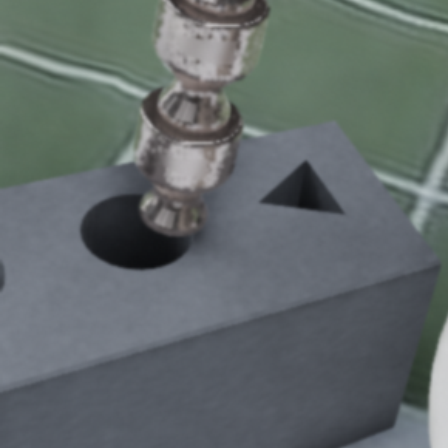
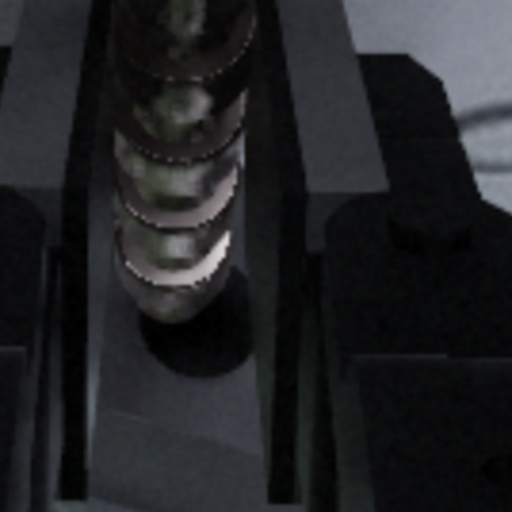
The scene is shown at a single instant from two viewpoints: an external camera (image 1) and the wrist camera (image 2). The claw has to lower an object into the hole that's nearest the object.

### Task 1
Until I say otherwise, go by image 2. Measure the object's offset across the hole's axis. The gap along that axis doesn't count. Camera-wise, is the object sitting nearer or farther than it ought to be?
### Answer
farther

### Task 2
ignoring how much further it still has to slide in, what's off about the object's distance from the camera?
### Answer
it's too far

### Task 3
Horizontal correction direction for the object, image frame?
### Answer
right

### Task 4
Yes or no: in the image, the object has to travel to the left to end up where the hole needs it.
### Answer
No

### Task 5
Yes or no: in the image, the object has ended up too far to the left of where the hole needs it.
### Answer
Yes

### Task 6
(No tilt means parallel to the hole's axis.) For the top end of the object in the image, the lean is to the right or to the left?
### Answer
left
